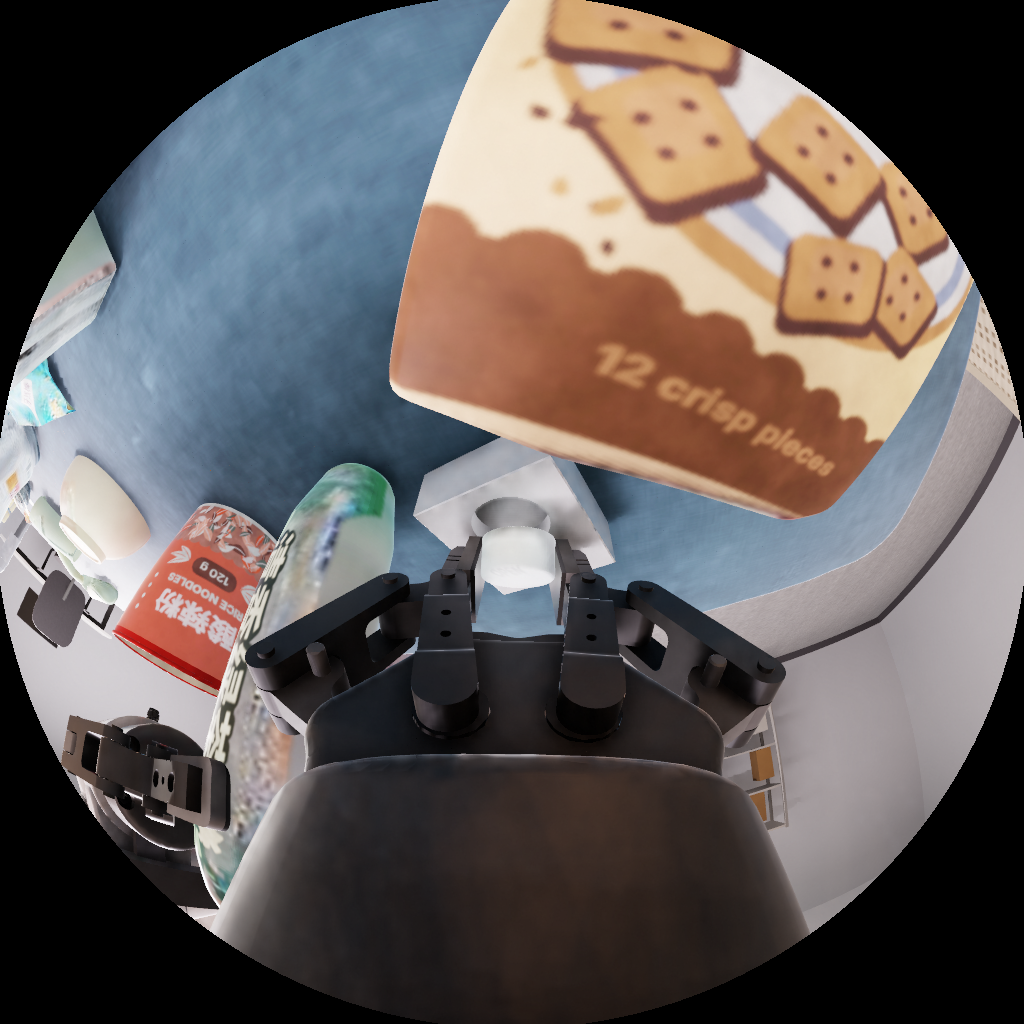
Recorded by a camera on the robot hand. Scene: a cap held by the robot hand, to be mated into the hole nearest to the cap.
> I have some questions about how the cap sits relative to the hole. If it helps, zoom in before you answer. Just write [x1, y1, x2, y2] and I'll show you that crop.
[430, 440, 590, 600]
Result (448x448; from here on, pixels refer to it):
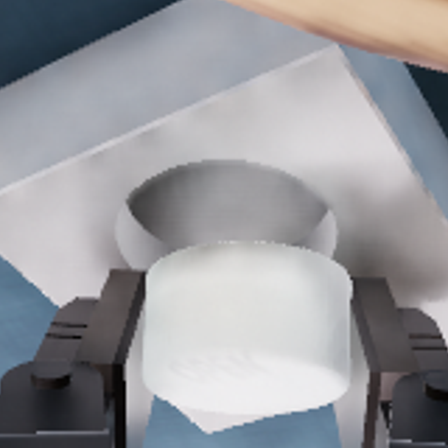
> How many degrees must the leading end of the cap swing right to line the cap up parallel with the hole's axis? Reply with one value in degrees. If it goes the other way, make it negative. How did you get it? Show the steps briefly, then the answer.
Leading end at (248, 283)
10 mm back along its center line: (247, 346)
If it were straight, that would be at (248, 338)
The difference has a component of 0.6 px left
At about 6.93 px/mm, that's 0.6 / 6.93 = 0.1 mm
Its back end leans asin(0.1 / 10) = 1° that way, so its leading end points right
Answer: -1
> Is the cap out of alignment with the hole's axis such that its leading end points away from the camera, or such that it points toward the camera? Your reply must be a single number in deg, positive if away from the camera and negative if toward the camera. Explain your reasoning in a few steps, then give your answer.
If it were straight, the cap would be seen about 52° from end-on
It's seen about 68° from end-on
Its back end leans 68 - 52 = 16° away from the camera, so its leading end points toward the camera
Answer: -16
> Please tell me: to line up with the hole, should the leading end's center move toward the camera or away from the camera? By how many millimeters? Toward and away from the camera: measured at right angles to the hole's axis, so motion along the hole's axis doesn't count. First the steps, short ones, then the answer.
Leading end at (248, 283), hole at (226, 238)
Gap along the axis ≈ 6.3 mm
Pushed straight in, it lands at (249, 251)
Its miss has a component of 12.5 px away from the camera
Scale that way ≈ 4.26 px/mm
Offset = 12.5 / 4.26 = 2.9 mm
Answer: Toward, 2.9 mm
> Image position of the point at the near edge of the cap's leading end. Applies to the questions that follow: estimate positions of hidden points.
(250, 240)
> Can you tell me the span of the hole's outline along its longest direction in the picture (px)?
221 px
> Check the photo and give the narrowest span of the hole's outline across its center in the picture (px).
145 px
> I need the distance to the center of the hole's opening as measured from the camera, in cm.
15.1 cm
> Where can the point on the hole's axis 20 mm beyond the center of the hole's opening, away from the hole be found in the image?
(222, 347)
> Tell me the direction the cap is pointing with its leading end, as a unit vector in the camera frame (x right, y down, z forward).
[0.03, -0.89, 0.45]
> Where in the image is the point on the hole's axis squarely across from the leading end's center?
(225, 270)
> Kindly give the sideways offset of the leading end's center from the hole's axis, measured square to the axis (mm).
4.6 mm
